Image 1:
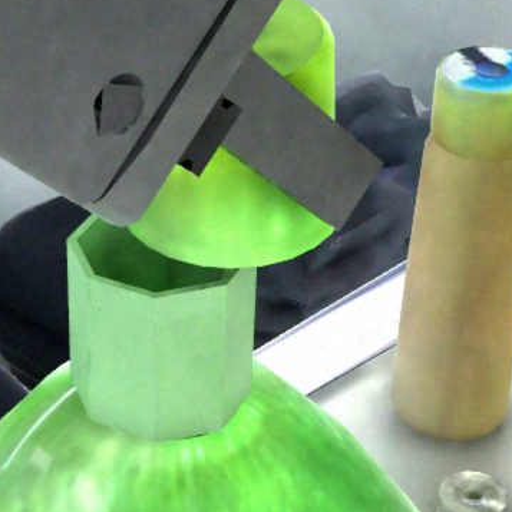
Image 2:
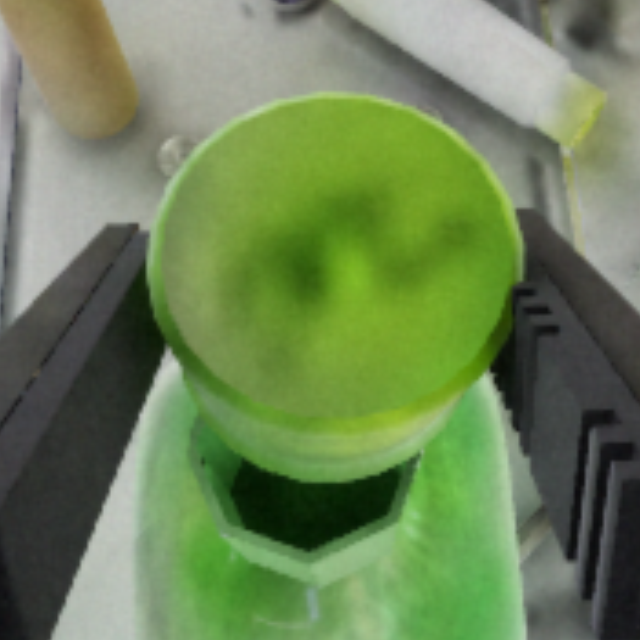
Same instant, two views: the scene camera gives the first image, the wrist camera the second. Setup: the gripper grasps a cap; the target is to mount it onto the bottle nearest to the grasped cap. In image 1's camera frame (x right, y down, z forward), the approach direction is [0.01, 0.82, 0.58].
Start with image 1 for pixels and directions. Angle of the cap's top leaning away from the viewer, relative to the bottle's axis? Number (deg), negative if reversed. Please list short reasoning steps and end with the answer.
If it were straight, the cap would be seen about 57° from end-on
It's seen about 54° from end-on
Its top leans 57 - 54 = 3° toward the viewer, so its bottom points away from the viewer
Answer: -3

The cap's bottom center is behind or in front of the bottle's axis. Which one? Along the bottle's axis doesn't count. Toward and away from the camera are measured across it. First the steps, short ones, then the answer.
Image 1: bottom at [232, 201], bottle at [162, 242]
Image 2: bottom at [327, 337], bottle at [305, 440]
Let g be the gap along the axis, d the offset away from image 1's camera, and s the offset to the right in image 1
s ≈ 11.2 mm
In image 1 it looks 6.8 mm out along the axis: 0.83 g + 0.56 d - 0.01 s = 6.8
In image 2 it looks 12.1 mm out along the axis: 0.26 g + 0.78 d + 0.58 s = 12.1
Solving: g = 4.5 mm, d = 5.7 mm
Answer: behind

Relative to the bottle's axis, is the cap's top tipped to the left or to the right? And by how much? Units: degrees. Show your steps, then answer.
Bottom at [232, 201]
10 mm back along its center line: [230, 150]
If it were straight, that would be at [234, 148]
The difference has a component of 4.1 px to the left
At about 6.27 px/mm, that's 4.1 / 6.27 = 0.7 mm
Its top leans asin(0.7 / 10) = 4° that way, so its bottom points to the right
Answer: 4 degrees left
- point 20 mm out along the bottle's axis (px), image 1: [163, 136]
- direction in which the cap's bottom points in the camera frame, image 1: [0.08, 0.78, 0.62]
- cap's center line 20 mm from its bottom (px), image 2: [321, 282]
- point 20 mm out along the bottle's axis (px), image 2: [294, 392]
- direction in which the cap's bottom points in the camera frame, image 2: [0.00, 0.23, 0.97]
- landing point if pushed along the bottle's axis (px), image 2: [328, 349]
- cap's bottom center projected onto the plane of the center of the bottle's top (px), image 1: [231, 224]

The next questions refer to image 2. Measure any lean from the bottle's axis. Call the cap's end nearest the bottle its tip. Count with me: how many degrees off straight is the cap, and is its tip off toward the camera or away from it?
5 degrees, away from the camera.

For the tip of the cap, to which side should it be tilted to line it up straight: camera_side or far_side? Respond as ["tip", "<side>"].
["tip", "camera_side"]
